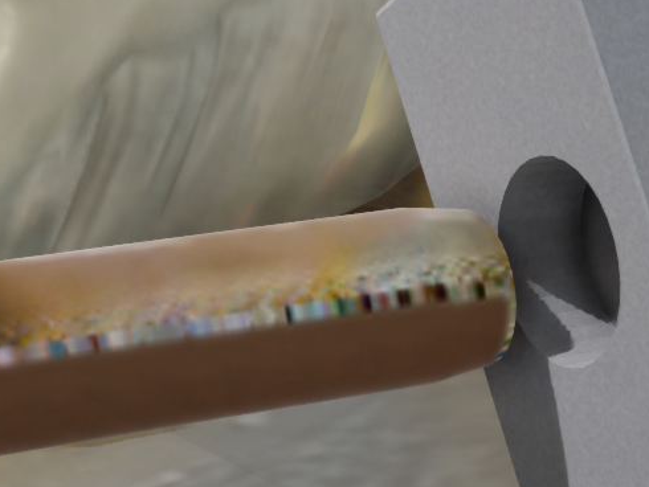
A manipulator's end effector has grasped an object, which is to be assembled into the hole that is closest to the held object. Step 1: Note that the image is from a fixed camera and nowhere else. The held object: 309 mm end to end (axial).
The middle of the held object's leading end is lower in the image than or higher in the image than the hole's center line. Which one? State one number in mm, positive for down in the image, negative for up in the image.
1.6
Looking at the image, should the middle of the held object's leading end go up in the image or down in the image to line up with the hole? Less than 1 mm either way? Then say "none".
up
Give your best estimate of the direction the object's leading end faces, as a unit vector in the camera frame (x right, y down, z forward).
[0.89, -0.13, 0.44]
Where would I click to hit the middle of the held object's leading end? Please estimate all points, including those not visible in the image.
x=483, y=287
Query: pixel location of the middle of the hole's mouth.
x=556, y=263
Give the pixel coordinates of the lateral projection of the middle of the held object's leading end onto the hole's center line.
x=548, y=265
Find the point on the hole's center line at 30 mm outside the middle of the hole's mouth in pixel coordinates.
x=380, y=295
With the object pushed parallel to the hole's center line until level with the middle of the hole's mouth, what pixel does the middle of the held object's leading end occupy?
x=491, y=286
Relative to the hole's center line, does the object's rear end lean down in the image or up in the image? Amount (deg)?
1 deg up
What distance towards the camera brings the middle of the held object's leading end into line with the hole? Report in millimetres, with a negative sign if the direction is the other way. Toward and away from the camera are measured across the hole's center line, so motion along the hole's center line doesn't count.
19.5
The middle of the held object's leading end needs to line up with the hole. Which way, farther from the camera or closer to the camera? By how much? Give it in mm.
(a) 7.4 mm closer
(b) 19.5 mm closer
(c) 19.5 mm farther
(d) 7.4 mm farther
b
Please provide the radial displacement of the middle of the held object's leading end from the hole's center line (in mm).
19.6
